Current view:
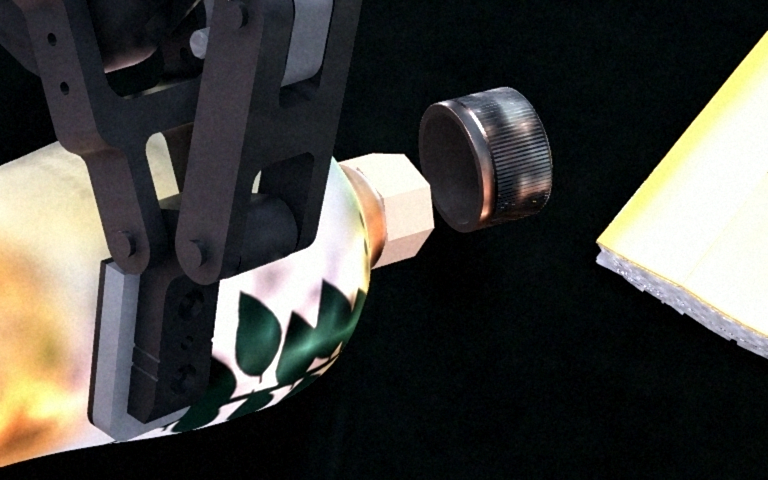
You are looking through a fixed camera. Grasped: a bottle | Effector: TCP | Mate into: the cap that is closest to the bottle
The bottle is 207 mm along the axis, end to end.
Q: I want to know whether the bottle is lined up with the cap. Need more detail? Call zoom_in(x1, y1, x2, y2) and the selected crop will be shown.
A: zoom_in(280, 30, 560, 310)
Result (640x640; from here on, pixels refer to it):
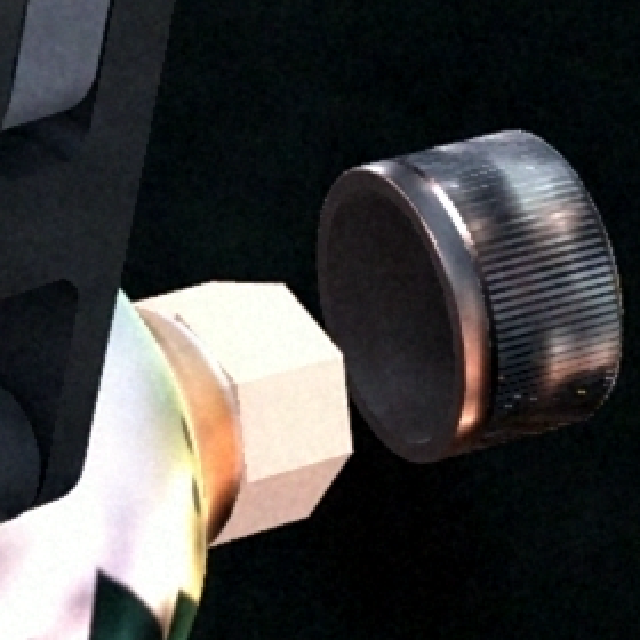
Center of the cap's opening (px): (390, 316)
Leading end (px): (261, 398)
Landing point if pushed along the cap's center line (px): (428, 353)

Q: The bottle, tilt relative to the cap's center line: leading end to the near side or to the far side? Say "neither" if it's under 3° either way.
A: Far side

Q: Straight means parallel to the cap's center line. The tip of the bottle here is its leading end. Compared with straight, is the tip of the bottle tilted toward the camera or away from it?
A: The tip is tilted 21° away from the camera.

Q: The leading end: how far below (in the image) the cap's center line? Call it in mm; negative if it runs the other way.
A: 5

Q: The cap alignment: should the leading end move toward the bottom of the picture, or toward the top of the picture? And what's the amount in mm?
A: Up, 5 mm

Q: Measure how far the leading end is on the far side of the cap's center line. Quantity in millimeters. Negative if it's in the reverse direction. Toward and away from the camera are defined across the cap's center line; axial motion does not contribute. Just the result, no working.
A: -6

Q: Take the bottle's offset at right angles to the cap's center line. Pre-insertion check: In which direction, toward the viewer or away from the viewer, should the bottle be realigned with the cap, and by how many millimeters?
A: Away from the viewer, 6 mm
